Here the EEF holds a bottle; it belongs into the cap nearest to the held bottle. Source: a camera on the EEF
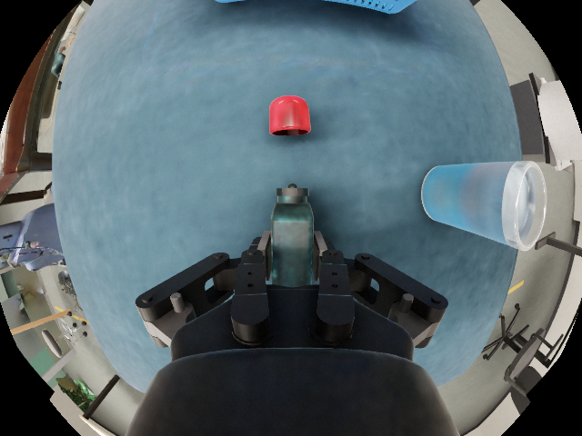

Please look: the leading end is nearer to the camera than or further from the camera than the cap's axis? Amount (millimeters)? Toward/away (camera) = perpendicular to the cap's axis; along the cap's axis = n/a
Hard to tell from this view: somewhere between 2.0 mm nearer and 15.0 mm further. A closer look or another angle would help.

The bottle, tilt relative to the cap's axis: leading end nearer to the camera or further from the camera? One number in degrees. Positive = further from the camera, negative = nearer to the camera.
7

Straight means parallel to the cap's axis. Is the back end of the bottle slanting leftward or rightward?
It slants leftward.

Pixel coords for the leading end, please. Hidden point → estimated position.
(292, 183)

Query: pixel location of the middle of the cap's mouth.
(290, 132)

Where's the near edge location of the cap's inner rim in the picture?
(290, 129)

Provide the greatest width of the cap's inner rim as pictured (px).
36

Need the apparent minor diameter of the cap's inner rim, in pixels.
6

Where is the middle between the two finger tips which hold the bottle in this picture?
(292, 246)

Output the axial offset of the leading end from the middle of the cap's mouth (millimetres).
35.6

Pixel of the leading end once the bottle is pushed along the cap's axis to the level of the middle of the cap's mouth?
(290, 133)

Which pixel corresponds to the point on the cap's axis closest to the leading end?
(292, 183)
